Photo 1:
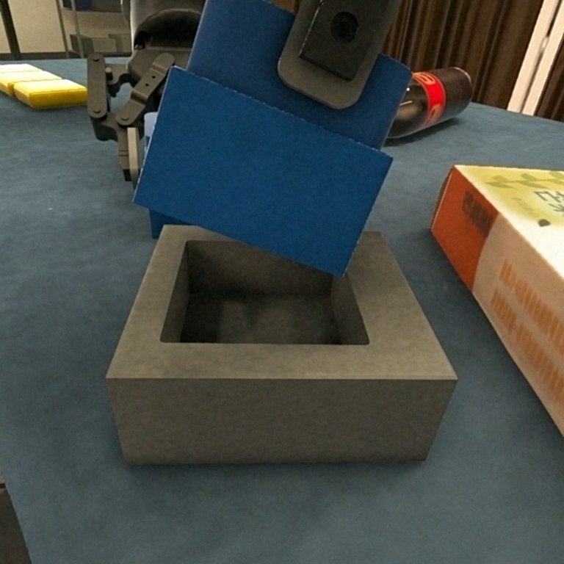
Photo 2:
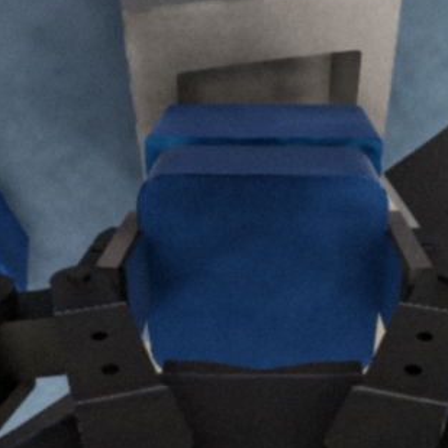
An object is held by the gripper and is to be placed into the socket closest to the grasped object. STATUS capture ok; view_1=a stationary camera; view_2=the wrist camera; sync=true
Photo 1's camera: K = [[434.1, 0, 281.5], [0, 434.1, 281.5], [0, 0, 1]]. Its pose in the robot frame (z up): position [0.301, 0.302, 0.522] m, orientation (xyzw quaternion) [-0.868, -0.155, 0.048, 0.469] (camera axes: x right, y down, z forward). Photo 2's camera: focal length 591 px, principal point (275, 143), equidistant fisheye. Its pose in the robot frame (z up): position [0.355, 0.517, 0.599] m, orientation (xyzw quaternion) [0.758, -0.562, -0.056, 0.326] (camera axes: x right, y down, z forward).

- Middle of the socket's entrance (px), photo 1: (264, 284)
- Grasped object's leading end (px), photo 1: (244, 222)
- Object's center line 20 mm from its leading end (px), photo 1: (263, 167)
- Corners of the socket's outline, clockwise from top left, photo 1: (186, 239), (338, 244), (371, 345), (158, 342)
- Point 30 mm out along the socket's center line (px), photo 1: (268, 209)
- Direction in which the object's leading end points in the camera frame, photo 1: [-0.36, 0.89, 0.27]
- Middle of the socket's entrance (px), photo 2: (271, 139)
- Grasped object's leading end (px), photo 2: (264, 196)
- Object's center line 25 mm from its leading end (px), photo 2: (263, 228)
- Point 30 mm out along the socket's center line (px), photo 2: (297, 191)
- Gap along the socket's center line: 20.8 mm
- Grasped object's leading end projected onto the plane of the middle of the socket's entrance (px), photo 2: (248, 161)
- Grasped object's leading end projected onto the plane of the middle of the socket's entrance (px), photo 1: (243, 271)
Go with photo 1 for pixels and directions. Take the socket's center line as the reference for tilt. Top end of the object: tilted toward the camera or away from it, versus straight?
Away
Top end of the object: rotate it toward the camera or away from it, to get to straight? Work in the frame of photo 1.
Toward
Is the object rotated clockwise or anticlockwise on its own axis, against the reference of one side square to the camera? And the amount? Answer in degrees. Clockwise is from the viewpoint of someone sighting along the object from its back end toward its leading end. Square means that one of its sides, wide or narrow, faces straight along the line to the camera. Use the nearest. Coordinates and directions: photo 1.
3 degrees anticlockwise
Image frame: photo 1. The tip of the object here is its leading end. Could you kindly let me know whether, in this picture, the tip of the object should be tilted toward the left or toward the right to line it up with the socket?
The tip should be tilted toward the right.
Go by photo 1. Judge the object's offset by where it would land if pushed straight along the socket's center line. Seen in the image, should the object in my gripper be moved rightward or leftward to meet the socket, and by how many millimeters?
Rightward, 8.1 mm
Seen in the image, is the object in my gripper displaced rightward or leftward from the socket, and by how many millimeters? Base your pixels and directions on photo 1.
Leftward, 8.1 mm
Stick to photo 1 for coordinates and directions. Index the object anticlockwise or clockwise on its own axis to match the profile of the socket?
Anticlockwise
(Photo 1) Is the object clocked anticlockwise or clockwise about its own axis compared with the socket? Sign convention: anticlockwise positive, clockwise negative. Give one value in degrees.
-3
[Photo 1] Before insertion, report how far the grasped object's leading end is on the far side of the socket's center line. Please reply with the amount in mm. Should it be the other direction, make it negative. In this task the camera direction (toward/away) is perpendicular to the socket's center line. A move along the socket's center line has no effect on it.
8.4
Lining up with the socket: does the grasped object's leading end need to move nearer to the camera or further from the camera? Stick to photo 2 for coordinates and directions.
Nearer
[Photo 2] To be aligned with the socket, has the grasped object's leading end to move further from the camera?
No
